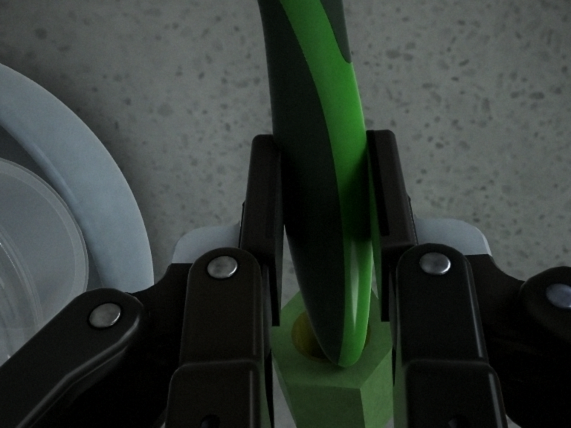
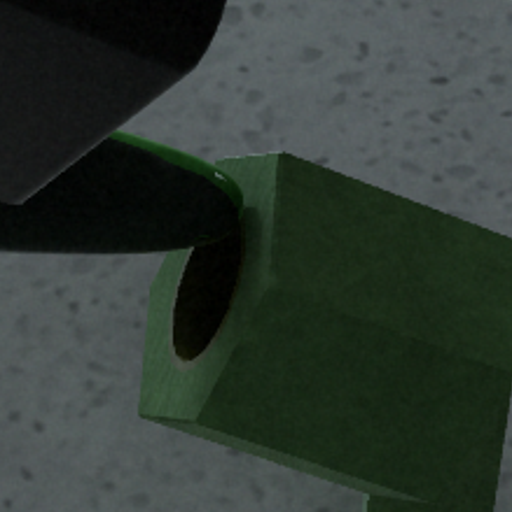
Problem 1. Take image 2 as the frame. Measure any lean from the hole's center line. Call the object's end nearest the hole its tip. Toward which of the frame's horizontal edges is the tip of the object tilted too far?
Toward the top edge
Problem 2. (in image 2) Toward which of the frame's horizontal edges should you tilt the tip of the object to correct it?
Toward the bottom edge
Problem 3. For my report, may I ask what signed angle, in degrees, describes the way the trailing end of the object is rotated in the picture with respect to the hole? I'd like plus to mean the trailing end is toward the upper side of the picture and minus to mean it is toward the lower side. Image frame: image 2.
-12°
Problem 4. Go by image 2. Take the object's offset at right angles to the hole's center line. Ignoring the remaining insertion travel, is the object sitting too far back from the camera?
No.
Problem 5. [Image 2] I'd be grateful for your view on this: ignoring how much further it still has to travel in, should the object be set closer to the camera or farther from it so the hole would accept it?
farther
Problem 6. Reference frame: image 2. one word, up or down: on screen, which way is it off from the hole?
up
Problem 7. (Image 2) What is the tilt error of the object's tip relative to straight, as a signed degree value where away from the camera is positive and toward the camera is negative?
-11°
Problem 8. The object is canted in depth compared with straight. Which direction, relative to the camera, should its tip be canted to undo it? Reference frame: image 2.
Away from the camera
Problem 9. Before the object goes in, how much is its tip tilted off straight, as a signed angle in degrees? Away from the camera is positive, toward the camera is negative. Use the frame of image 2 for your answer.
-11°
